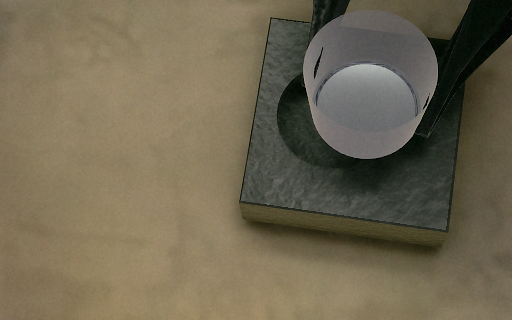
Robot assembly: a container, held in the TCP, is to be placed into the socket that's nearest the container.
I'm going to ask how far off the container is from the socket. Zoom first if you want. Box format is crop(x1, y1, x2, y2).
crop(252, 0, 512, 260)
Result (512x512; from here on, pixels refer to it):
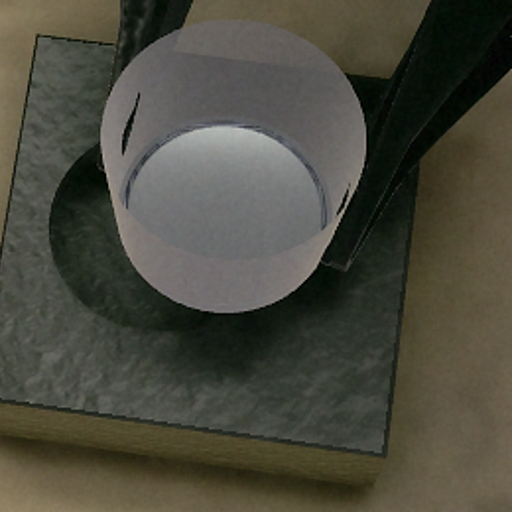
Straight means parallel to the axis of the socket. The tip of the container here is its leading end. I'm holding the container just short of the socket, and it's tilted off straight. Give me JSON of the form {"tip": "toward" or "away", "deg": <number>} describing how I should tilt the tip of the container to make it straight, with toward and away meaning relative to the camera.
{"tip": "away", "deg": 3}
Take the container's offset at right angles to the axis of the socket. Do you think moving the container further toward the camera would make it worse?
Yes
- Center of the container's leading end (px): (224, 214)
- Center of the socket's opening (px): (157, 227)
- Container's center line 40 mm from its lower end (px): (232, 147)
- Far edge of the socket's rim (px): (166, 127)
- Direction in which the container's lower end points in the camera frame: [0.04, 0.35, 0.94]
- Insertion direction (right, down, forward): [0.04, 0.30, 0.95]
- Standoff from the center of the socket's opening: 18.8 mm
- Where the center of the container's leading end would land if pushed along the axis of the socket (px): (220, 239)
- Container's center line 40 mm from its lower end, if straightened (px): (231, 155)
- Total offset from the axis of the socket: 16.6 mm
